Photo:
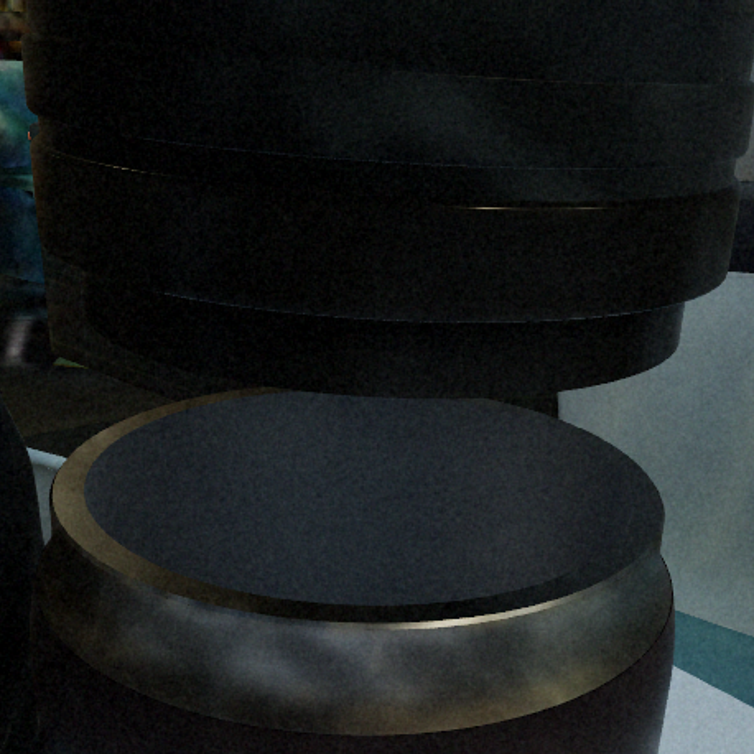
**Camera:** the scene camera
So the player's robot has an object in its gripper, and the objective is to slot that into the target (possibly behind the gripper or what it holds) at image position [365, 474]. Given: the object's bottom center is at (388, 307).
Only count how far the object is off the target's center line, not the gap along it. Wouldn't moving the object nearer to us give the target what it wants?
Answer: No
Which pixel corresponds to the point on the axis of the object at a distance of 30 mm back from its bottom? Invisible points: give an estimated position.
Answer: (398, 34)
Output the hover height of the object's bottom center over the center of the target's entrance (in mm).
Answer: 23 mm
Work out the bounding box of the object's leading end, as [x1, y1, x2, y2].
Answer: [86, 251, 679, 398]
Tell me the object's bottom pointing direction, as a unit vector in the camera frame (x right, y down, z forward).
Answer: [-0.06, 0.91, 0.42]
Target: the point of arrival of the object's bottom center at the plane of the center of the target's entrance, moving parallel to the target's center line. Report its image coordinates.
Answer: (382, 480)
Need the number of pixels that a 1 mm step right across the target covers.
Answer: 7.7
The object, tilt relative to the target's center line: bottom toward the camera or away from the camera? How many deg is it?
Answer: 0°
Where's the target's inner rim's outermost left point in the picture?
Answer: (90, 463)
